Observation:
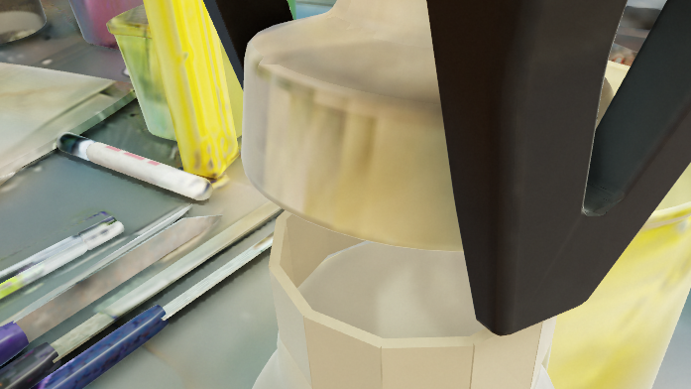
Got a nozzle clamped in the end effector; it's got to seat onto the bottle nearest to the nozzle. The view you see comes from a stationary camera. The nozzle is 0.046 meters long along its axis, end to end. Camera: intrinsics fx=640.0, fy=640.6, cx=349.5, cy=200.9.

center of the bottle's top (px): (413, 237)
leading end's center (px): (407, 175)
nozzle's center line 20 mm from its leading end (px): (423, 22)
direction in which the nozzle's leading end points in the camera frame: [-0.05, 0.90, 0.44]
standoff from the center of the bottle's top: 6.6 mm
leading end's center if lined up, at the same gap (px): (414, 196)
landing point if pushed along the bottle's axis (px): (407, 215)
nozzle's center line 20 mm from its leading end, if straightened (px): (408, 30)

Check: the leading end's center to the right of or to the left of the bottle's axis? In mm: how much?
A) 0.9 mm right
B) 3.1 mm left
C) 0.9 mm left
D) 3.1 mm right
C

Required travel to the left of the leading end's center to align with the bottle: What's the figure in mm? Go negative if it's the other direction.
-0.9

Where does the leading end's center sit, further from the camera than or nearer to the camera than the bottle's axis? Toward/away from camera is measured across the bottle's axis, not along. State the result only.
further

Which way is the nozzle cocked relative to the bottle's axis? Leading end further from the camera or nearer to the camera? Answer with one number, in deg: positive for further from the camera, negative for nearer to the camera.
-10

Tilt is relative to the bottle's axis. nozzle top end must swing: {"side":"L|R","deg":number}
{"side":"L","deg":5}
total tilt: 11°
